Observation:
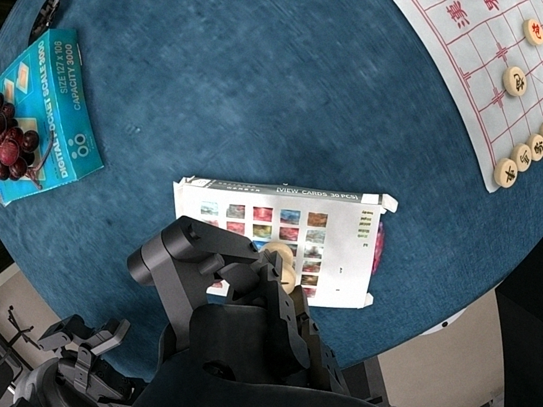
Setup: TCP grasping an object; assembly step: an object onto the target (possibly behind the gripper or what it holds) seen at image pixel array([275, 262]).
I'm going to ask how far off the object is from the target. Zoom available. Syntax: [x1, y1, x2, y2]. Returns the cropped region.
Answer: [250, 230, 350, 330]
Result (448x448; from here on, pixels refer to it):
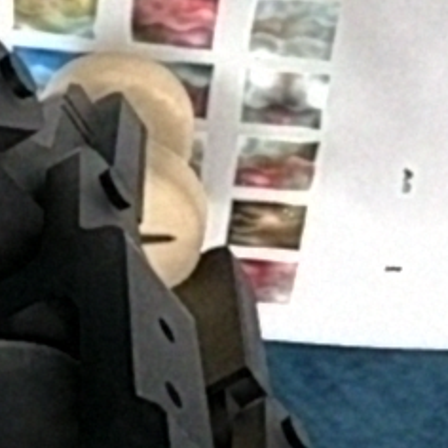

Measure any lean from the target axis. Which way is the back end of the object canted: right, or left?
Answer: It's canted left.

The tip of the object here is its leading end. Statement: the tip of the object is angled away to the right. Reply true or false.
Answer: true

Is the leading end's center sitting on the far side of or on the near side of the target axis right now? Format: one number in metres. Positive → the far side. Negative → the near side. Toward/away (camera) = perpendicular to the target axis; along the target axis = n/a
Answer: 0.0061

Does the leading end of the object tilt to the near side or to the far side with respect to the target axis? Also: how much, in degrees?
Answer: far side, 6°

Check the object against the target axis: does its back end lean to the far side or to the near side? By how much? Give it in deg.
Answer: near side, 6°

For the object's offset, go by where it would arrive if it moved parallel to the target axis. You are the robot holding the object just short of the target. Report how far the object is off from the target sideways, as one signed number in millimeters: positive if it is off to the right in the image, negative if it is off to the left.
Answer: +3.4 mm

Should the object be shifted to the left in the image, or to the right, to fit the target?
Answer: It should be shifted to the left.

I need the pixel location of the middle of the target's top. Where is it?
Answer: (112, 146)

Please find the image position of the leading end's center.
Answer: (128, 204)

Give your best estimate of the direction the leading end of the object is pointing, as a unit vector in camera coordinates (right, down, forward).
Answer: [0.21, -0.24, 0.95]

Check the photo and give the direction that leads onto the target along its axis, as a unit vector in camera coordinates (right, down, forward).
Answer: [0.08, -0.36, 0.93]

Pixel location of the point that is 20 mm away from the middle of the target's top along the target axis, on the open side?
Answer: (103, 224)

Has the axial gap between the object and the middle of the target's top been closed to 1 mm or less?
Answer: no

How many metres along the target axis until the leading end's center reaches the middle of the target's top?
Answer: 0.0066 m

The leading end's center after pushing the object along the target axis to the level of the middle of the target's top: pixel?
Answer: (130, 179)
